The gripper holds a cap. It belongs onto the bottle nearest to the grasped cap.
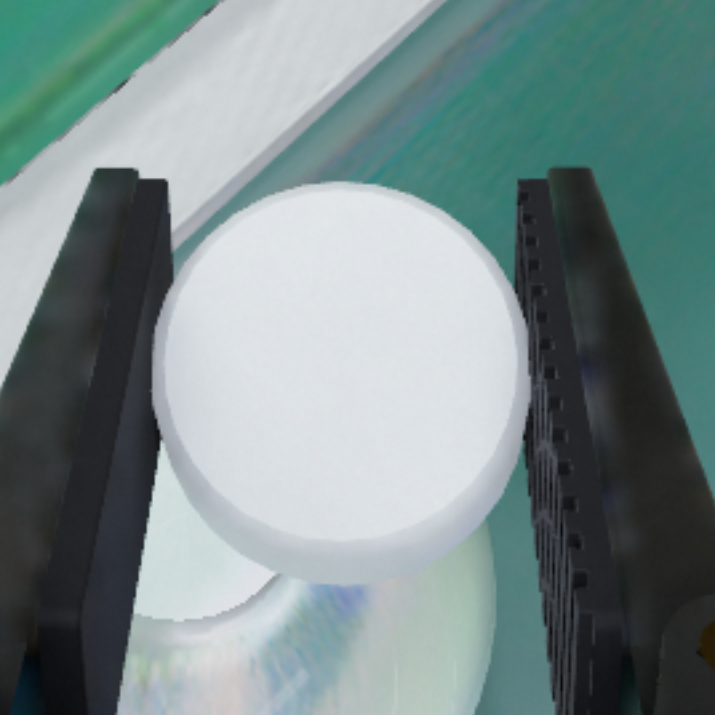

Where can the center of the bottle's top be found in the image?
x=183, y=492
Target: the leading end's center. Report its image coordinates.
x=343, y=398
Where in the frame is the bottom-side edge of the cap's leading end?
x=344, y=587
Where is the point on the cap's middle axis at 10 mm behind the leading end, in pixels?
x=341, y=376
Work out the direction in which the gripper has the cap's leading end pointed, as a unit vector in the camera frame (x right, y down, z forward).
[0.02, 0.41, 0.91]
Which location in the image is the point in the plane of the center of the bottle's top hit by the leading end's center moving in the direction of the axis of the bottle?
x=356, y=498
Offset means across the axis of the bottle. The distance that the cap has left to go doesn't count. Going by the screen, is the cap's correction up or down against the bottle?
The correction is up on the screen.
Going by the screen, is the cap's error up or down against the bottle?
The error is down on the screen.
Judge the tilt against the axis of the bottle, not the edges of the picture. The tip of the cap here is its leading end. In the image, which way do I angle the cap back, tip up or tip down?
Tip down
